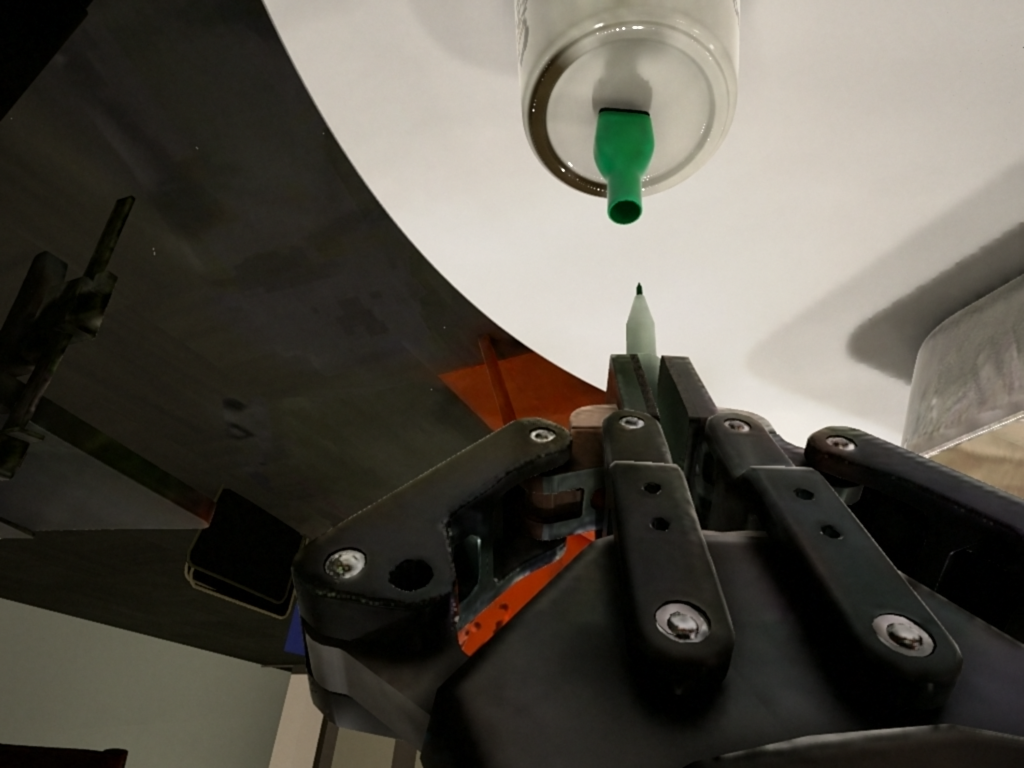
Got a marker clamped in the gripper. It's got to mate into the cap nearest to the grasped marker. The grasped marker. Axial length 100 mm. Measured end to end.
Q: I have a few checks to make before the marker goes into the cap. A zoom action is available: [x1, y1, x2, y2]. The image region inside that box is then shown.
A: [520, 130, 760, 370]
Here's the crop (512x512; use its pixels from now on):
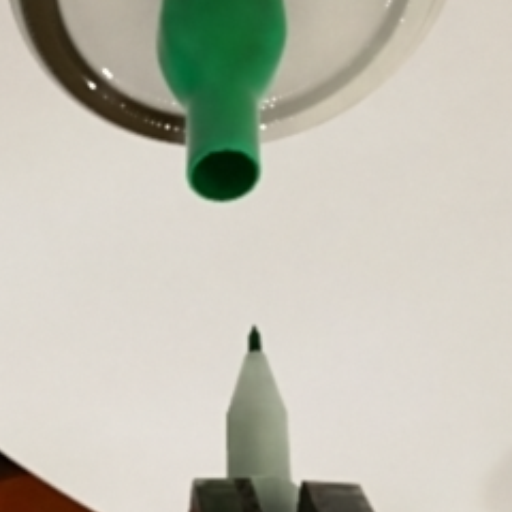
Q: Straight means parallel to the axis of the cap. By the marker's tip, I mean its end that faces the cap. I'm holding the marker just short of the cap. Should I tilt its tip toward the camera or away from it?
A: Away from the camera.
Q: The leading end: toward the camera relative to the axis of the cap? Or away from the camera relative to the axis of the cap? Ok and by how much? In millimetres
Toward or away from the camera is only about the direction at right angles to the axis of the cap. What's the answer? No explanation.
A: Away, 5 mm
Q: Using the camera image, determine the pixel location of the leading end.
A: [253, 323]
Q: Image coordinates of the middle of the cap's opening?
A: [223, 175]
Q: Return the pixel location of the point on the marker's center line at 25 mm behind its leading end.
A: [259, 491]
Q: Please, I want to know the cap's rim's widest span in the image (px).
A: 65 px
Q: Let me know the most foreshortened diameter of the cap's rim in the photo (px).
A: 49 px
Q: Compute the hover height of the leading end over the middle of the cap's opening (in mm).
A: 24 mm
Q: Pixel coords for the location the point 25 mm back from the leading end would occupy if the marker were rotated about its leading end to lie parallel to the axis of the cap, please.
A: [259, 468]
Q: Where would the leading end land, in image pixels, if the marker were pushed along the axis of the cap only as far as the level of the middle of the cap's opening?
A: [249, 201]
